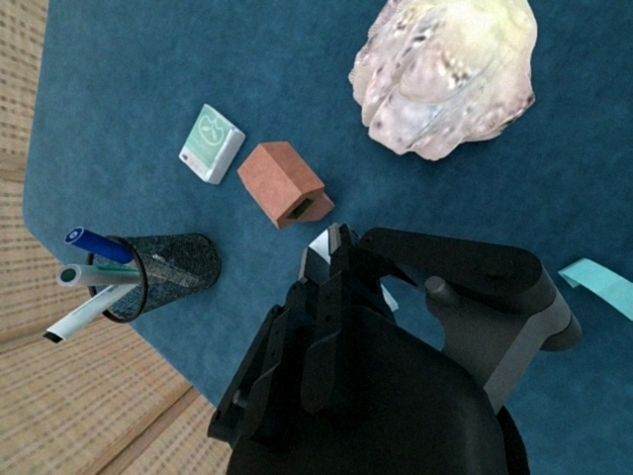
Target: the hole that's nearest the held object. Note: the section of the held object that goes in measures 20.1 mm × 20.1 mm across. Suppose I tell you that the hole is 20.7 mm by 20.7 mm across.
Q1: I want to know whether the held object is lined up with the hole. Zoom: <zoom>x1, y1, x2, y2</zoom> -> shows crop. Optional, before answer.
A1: <zoom>250, 180, 350, 280</zoom>
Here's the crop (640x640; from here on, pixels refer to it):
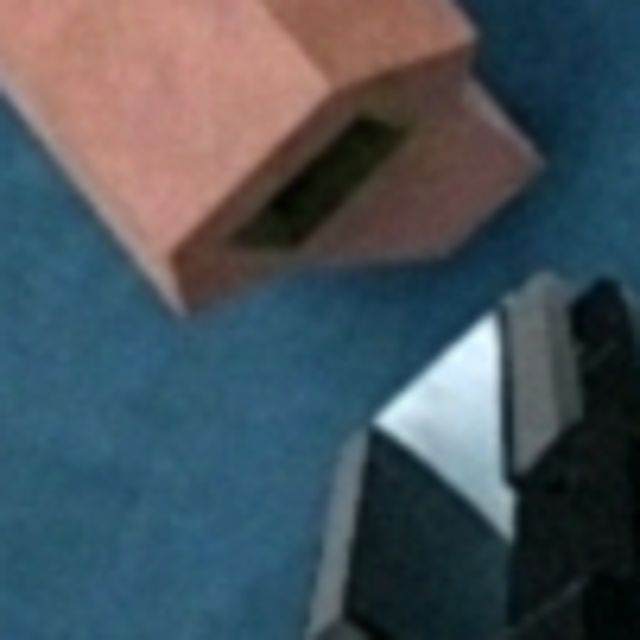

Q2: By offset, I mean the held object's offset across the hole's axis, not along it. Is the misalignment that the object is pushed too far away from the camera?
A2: Yes

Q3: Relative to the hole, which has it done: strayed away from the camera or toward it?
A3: away

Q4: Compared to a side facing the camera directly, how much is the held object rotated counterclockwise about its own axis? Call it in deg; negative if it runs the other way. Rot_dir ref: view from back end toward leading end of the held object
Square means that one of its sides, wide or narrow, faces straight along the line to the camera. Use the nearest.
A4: 20
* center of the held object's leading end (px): (455, 342)
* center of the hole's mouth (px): (325, 185)
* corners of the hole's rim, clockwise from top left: (223, 244), (357, 113), (417, 133), (298, 246)
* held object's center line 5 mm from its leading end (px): (481, 375)
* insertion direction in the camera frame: [-0.63, -0.77, 0.13]
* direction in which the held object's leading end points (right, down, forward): [-0.63, -0.77, 0.13]

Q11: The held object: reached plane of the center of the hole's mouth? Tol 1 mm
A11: no
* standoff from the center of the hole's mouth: 22.4 mm
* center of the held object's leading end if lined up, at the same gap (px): (448, 335)
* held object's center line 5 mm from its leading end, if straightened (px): (481, 375)
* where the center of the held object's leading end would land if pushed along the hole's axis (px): (339, 202)
